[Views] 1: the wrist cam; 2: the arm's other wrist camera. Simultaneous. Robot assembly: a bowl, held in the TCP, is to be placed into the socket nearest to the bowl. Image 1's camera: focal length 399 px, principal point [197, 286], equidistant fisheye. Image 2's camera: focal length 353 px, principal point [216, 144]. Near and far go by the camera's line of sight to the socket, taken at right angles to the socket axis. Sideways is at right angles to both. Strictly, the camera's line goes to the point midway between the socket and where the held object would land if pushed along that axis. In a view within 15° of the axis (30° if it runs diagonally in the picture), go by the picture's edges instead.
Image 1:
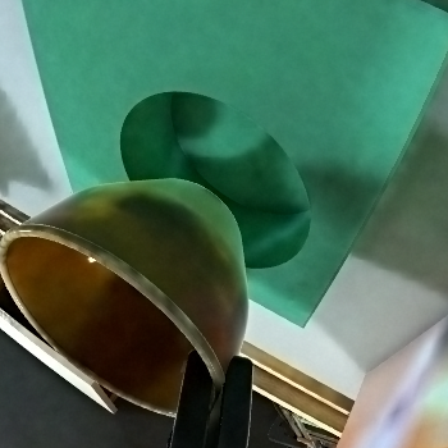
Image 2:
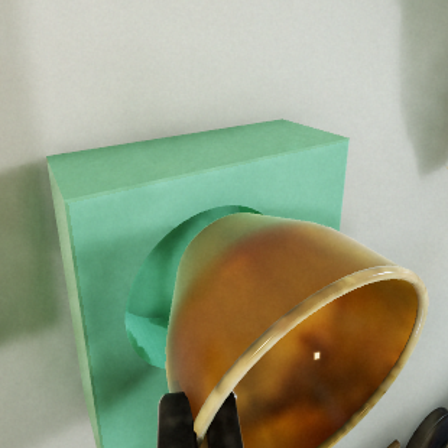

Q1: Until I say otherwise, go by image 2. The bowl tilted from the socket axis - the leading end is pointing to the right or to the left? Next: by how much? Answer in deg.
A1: 7° right

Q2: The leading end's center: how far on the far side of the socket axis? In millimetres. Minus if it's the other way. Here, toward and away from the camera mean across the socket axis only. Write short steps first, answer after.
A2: Image 2: leading end at [224, 255], socket at [213, 289]
Image 1: leading end at [191, 225], socket at [206, 190]
Let g be the gap along the axis, d the offset away from image 2's camera, and s the offset to the right in image 2
s ≈ 11.1 mm
In image 2 it looks -5.5 mm out along the axis: 0.74 g + 0.67 d - 0.04 s = -5.5
In image 1 it looks 11.8 mm out along the axis: 0.79 g - 0.32 d + 0.52 s = 11.8
Solving: g = 3.2 mm, d = -11.0 mm
Answer: -11.0

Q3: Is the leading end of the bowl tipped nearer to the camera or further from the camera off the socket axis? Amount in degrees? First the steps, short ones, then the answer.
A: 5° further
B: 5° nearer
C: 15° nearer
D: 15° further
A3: If it were straight, the bowl would be seen about 46° from end-on
It's seen about 51° from end-on
Its rear end leans 51 - 46 = 5° further from the camera, so its leading end points nearer to the camera
Answer: B
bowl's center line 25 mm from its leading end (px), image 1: [150, 274]
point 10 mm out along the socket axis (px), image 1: [188, 211]
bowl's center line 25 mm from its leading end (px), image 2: [264, 308]
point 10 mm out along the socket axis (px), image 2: [227, 305]
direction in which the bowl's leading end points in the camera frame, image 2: [-0.46, -0.40, 0.80]
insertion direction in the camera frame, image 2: [-0.51, -0.25, 0.82]
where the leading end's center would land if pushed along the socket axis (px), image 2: [219, 250]
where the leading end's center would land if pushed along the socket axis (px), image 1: [196, 218]
